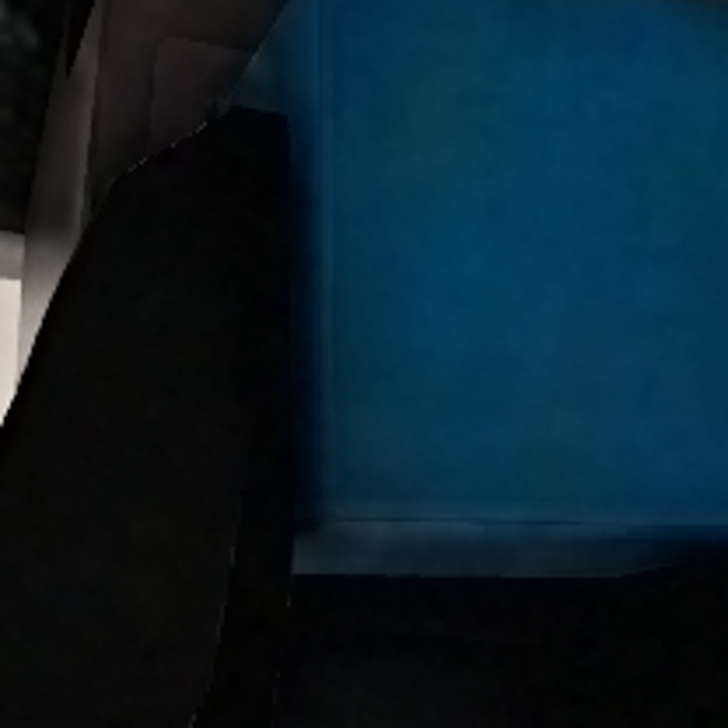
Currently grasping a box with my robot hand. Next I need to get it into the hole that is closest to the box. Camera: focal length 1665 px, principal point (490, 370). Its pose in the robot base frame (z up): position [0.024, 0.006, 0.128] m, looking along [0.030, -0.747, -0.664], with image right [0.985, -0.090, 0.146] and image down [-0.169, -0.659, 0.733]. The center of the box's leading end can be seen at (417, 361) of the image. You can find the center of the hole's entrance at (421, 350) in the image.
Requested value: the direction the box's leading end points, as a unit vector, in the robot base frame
[-0.36, -0.78, -0.51]
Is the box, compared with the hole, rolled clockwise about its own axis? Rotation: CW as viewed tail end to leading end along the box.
no
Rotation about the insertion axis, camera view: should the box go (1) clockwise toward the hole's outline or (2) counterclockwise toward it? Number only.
1
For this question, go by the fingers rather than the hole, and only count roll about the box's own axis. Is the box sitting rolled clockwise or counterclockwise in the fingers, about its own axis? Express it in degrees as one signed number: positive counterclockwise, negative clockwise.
5
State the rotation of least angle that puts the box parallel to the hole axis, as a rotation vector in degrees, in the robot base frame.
[0, 0, 0]
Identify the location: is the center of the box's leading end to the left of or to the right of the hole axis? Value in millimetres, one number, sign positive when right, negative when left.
-1
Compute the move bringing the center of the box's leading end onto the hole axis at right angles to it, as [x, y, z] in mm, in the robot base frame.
[1.2, 0.2, -1.2]
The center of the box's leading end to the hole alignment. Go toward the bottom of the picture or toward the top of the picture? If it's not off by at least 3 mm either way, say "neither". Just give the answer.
neither
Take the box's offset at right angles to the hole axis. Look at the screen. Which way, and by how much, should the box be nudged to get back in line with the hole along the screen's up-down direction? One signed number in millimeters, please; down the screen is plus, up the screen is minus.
-1 mm
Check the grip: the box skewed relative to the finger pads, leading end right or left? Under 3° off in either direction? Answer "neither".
neither
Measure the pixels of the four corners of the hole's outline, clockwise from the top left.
(207, 93), (639, 170), (630, 599), (166, 561)
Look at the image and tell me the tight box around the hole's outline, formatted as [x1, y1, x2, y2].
[166, 93, 639, 599]
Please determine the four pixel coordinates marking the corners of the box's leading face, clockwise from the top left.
(198, 133), (610, 174), (627, 579), (194, 577)
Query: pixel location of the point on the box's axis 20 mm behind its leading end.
(527, 289)
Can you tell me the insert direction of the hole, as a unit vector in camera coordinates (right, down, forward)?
[-0.36, 0.21, 0.91]
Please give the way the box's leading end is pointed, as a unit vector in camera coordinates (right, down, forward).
[-0.36, 0.20, 0.91]
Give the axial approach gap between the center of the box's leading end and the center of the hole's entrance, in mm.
2 mm
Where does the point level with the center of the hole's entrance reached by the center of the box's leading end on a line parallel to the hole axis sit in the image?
(407, 367)
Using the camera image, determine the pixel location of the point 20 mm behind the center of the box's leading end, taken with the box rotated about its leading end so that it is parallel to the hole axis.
(528, 287)
